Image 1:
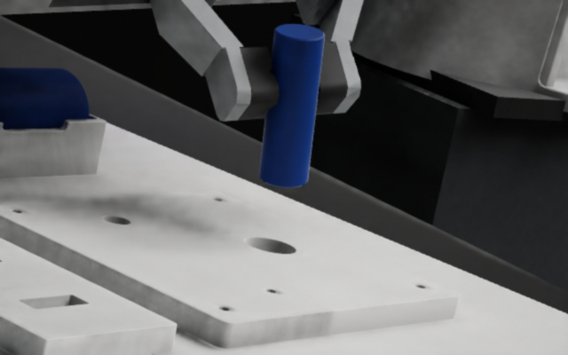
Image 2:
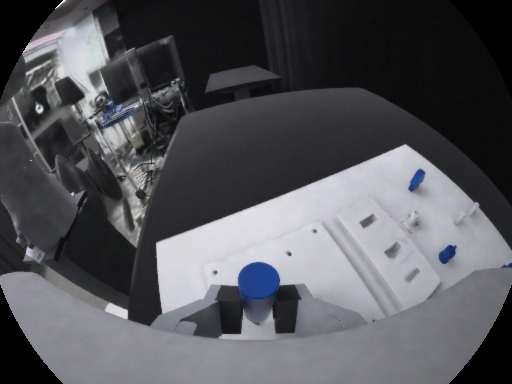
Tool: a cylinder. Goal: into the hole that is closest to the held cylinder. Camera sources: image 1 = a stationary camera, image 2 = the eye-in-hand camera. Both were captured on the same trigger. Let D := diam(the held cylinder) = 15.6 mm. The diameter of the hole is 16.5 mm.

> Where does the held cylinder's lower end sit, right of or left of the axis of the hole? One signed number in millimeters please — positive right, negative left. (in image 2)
0.0
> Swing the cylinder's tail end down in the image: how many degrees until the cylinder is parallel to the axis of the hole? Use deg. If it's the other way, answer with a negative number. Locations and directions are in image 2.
5
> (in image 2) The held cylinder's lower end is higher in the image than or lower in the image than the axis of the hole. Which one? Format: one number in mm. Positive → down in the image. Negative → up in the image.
0.5
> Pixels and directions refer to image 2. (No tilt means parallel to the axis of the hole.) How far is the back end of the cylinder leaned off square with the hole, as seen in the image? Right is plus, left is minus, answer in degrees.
9°
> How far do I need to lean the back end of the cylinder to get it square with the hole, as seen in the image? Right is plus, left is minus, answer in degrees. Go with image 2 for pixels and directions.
-9°
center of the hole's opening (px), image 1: [270, 245]
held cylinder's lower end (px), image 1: [283, 179]
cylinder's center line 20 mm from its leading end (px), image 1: [289, 119]
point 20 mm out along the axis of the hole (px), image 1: [282, 185]
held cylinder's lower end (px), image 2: [257, 310]
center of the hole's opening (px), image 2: [261, 314]
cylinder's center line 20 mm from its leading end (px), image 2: [257, 301]
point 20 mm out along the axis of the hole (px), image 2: [257, 310]
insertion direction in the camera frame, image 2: [0.14, 0.70, 0.70]
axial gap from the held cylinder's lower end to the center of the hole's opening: 21.9 mm
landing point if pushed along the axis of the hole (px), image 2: [261, 315]
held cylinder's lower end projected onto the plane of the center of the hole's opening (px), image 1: [269, 244]
